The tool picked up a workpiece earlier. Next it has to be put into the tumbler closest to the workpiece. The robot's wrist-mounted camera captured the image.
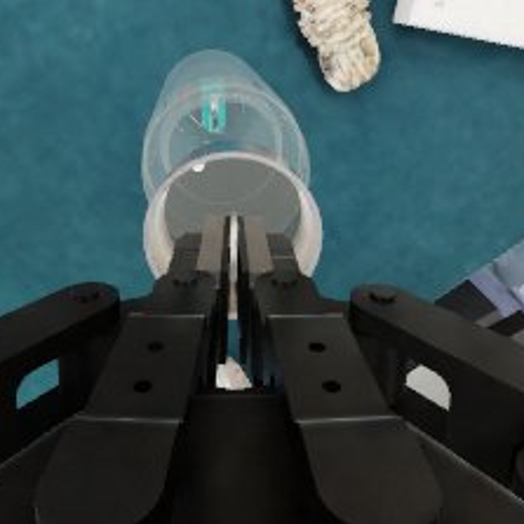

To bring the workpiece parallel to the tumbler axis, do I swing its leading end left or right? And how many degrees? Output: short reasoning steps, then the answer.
Leading end at (233, 212)
30 mm back along its center line: (233, 250)
If it were straight, that would be at (240, 251)
The difference has a component of 6.8 px left
At about 3.75 px/mm, that's 6.8 / 3.75 = 1.8 mm
Its tail end leans asin(1.8 / 30) = 3° that way, so its leading end points right
=> Left, 3°
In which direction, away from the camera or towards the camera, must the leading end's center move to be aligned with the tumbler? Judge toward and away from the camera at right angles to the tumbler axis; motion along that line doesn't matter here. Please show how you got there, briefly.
Leading end at (233, 212), tumbler at (227, 175)
Gap along the axis ≈ 30.1 mm
Pushed straight in, it lands at (227, 185)
Its miss has a component of 9.1 px away from the camera
Scale that way ≈ 2.61 px/mm
Offset = 9.1 / 2.61 = 3.5 mm
=> Towards
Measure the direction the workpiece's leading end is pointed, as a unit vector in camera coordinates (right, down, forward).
[-0.03, -0.26, 0.96]
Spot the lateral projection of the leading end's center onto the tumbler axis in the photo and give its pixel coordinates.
(232, 202)
